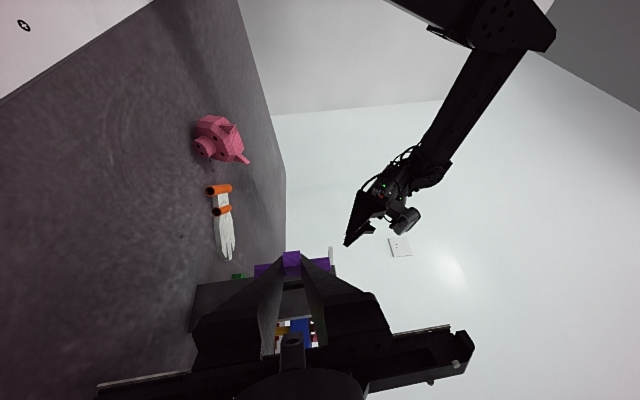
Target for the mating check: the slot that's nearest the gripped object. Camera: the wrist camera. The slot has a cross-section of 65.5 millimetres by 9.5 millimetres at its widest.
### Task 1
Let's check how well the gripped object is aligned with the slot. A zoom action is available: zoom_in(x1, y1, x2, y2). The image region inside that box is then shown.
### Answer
zoom_in(240, 220, 360, 340)
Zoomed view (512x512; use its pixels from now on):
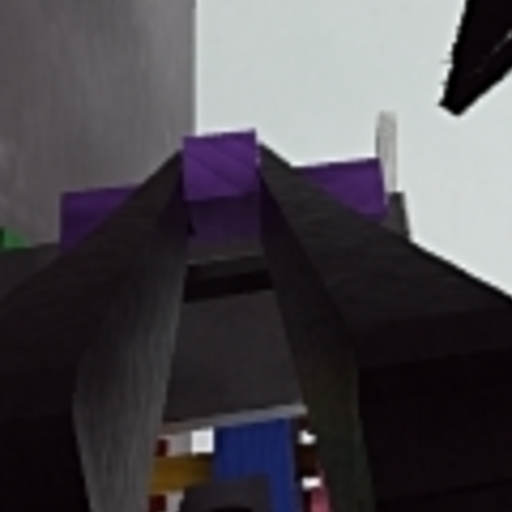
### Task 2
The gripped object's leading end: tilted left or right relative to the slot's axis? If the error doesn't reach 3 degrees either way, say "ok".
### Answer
left
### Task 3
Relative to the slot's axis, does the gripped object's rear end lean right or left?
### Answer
right
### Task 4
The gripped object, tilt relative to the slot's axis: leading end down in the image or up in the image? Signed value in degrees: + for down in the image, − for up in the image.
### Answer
0
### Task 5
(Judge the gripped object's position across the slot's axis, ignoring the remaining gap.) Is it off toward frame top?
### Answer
Yes
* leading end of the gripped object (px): [233, 255]
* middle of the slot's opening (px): [213, 279]
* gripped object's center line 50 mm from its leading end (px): [227, 206]
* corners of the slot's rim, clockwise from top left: [91, 278], [332, 243], [336, 280], [90, 316]
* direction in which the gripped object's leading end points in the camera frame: [-0.08, 0.54, 0.83]
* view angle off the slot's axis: 15 degrees
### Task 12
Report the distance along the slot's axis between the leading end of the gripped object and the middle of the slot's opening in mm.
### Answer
Unclear when looking along the axis: roughly 4 to 30 mm. A side view would help.
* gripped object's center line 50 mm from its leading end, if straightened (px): [198, 205]
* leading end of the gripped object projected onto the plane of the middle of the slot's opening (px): [238, 261]
